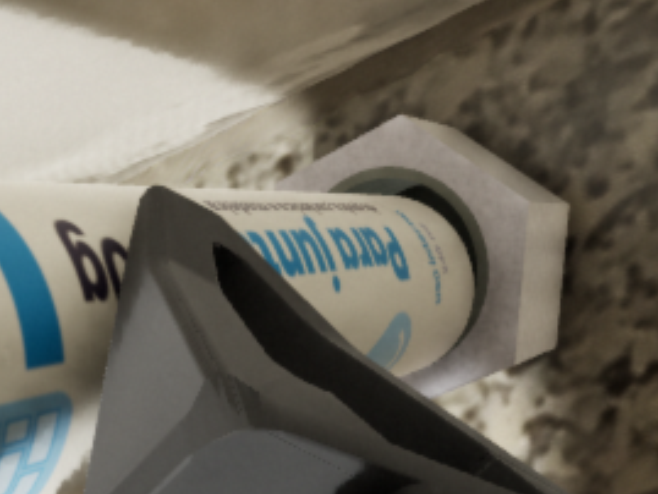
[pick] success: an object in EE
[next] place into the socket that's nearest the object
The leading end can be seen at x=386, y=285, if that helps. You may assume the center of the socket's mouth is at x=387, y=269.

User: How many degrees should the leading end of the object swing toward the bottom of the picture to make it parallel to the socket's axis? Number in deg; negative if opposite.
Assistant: 1
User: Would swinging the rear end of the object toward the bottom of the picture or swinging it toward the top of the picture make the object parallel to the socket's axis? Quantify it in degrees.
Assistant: up, 1 degree
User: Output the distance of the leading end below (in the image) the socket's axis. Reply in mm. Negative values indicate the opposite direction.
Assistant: 4.1
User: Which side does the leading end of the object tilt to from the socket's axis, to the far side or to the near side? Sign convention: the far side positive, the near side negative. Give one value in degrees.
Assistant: 0
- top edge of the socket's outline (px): x=376, y=178
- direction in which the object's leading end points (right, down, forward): [0.49, -0.03, 0.87]
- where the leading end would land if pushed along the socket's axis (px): x=392, y=284
